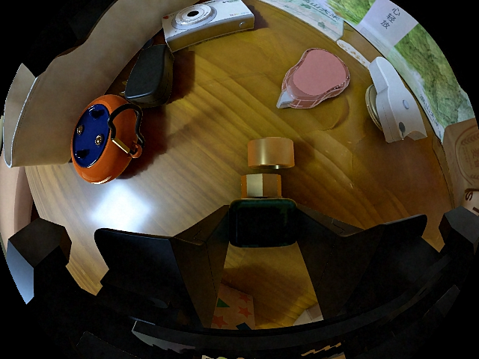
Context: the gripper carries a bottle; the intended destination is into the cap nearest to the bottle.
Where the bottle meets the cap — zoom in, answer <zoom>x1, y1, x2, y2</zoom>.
<zoom>200, 140, 330, 270</zoom>
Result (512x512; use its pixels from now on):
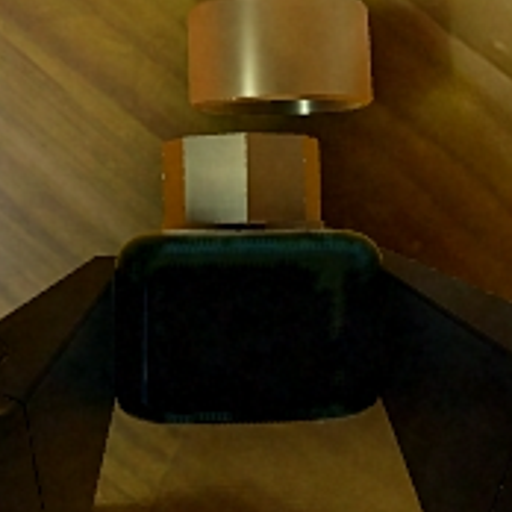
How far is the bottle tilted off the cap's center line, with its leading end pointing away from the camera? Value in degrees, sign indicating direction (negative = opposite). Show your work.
If it were straight, the bottle would be seen about 88° from end-on
It's seen about 83° from end-on
Its rear end leans 88 - 83 = 5° closer to the camera, so its leading end points farther from the camera
So: +5
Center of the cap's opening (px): (281, 107)
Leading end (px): (241, 139)
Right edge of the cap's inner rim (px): (361, 105)
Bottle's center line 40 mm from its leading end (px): (241, 382)
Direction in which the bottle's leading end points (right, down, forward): [0.00, -0.99, 0.10]
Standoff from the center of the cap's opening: 5.2 mm
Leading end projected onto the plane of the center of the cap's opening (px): (240, 107)
